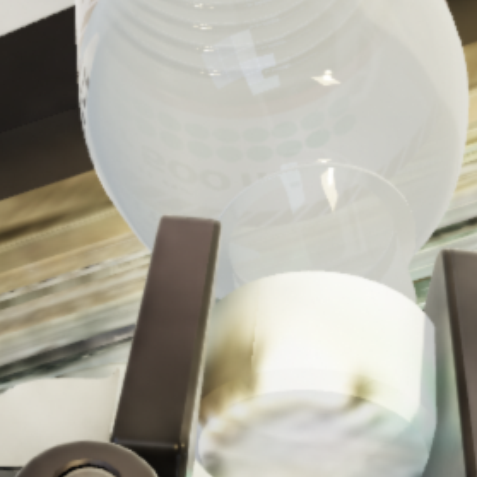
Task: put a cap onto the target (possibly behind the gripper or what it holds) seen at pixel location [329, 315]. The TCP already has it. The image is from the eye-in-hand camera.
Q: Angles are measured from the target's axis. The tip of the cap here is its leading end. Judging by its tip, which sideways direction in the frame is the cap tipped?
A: Right

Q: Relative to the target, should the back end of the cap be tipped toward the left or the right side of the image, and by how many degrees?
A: Toward the right side, 13 degrees

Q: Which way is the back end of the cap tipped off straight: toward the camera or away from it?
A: The back end is tipped away from the camera.

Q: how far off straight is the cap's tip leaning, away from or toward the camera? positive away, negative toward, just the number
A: -3°

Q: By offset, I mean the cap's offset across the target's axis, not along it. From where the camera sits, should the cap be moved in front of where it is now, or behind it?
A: behind

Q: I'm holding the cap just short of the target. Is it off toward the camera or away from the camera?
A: It's off toward the camera.

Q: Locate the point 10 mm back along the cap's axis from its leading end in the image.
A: [315, 424]

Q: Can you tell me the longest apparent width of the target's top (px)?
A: 178

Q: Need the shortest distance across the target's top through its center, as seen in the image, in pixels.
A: 123

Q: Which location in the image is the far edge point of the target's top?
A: [343, 372]

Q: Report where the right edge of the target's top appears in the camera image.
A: [417, 294]

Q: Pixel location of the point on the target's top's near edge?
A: [315, 251]

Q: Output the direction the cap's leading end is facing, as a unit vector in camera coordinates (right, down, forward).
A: [0.04, -0.78, 0.62]

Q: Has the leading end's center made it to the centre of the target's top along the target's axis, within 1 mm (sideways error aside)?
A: No

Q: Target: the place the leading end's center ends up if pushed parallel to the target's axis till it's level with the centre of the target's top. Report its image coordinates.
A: [292, 232]

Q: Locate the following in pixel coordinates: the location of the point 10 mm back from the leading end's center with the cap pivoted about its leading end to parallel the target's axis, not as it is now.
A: [335, 419]

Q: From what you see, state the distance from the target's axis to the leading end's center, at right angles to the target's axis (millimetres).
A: 16.3
